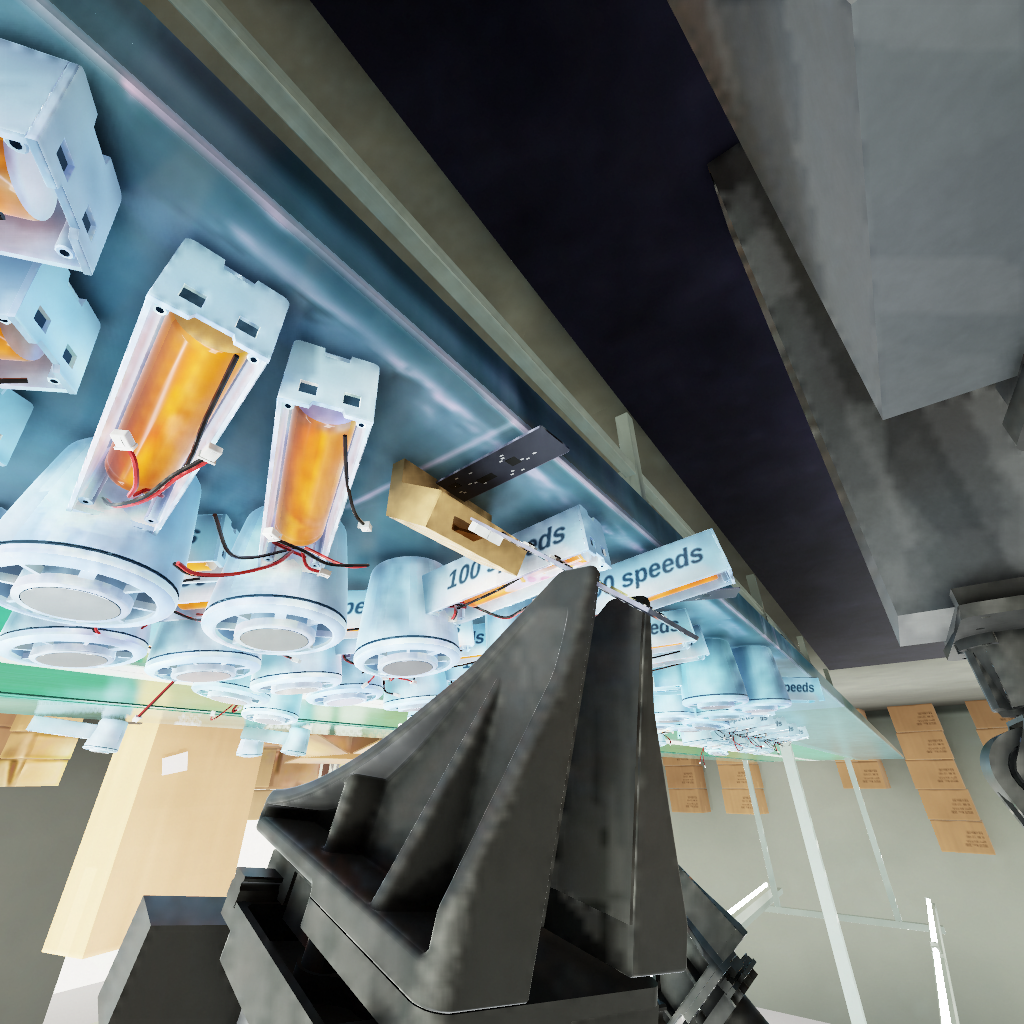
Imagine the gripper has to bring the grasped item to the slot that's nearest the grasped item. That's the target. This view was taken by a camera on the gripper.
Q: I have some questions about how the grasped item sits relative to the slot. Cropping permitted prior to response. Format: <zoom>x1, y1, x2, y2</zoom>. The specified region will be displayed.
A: <zoom>410, 420, 620, 630</zoom>
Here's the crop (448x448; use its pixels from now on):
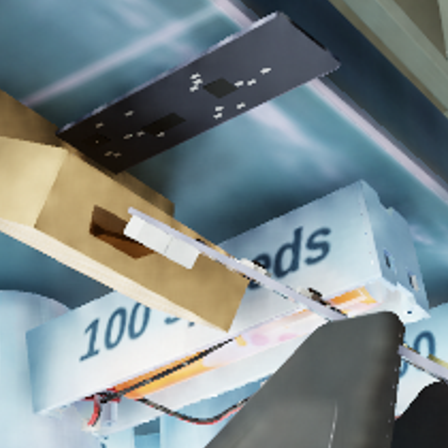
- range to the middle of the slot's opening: 18.9 cm
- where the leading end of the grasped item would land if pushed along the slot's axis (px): [134, 232]

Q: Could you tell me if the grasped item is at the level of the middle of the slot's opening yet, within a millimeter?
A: no

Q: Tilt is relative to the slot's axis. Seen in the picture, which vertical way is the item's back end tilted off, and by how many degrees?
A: Down, 6.9°

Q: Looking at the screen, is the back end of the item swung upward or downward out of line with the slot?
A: downward

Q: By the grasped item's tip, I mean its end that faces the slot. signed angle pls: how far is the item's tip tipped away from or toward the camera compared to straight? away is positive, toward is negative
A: +16.6°

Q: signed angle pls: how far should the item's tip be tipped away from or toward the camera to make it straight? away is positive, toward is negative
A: -16.6°
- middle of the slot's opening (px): [125, 237]
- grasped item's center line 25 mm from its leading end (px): [231, 277]
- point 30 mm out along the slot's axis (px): [246, 270]
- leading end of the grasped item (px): [163, 240]

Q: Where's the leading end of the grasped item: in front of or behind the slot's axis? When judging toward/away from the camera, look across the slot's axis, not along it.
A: behind

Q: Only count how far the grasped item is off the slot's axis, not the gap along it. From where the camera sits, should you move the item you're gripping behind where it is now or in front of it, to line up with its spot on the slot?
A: In front
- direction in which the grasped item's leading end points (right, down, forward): [-0.49, -0.20, 0.85]
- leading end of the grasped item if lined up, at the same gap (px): [154, 245]
